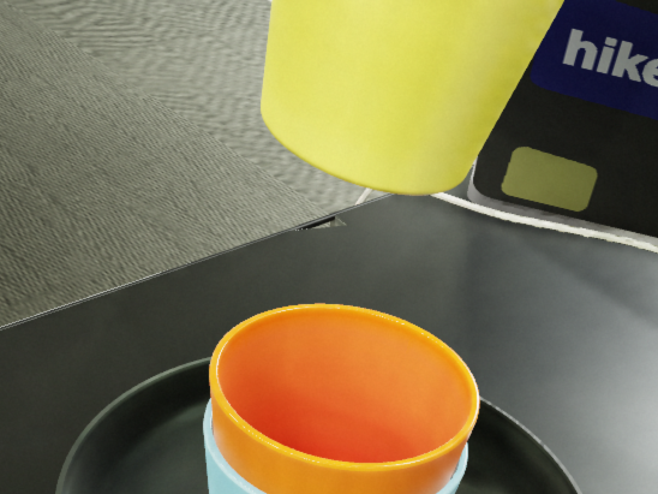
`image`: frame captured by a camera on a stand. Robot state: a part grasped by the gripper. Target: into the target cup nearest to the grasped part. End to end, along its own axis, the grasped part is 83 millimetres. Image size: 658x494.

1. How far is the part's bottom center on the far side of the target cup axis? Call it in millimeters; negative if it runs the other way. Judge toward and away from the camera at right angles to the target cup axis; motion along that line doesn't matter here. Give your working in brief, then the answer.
Bottom at (364, 141), target cup at (347, 379)
Gap along the axis ≈ 71.7 mm
Pushed straight in, it lands at (327, 367)
Its miss has a component of 8.9 px away from the camera
Scale that way ≈ 2.03 px/mm
Offset = 8.9 / 2.03 = 4.4 mm
=> 4.4

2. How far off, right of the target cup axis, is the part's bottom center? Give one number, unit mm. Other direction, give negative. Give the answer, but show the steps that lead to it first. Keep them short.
Bottom at (364, 141), target cup at (347, 379)
Gap along the axis ≈ 71.7 mm
Pushed straight in, it lands at (327, 367)
Its miss has a component of 22.0 px left
Scale that way ≈ 3.5 px/mm
Offset = 22.0 / 3.5 = 6.3 mm
=> -6.3

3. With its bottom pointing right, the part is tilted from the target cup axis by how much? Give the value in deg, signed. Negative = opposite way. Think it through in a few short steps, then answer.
Bottom at (364, 141)
30 mm back along its center line: (399, 32)
If it were straight, that would be at (382, 29)
The difference has a component of 17.0 px right
At about 4.14 px/mm, that's 17.0 / 4.14 = 4.1 mm
Its top leans asin(4.1 / 30) = 8° that way, so its bottom points left
=> -8

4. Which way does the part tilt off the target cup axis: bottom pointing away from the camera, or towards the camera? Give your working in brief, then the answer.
Bottom at (364, 141)
30 mm back along its center line: (399, 32)
If it were straight, that would be at (382, 29)
The difference has a component of 1.9 px away from the camera
At about 1.59 px/mm, that's 1.9 / 1.59 = 1.2 mm
Its top leans asin(1.2 / 30) = 2° that way, so its bottom points towards the camera
=> Towards
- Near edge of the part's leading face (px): (356, 188)
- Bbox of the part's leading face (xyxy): [259, 88, 464, 198]
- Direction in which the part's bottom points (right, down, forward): [-0.33, 0.76, 0.57]
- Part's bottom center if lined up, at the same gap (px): (387, 153)
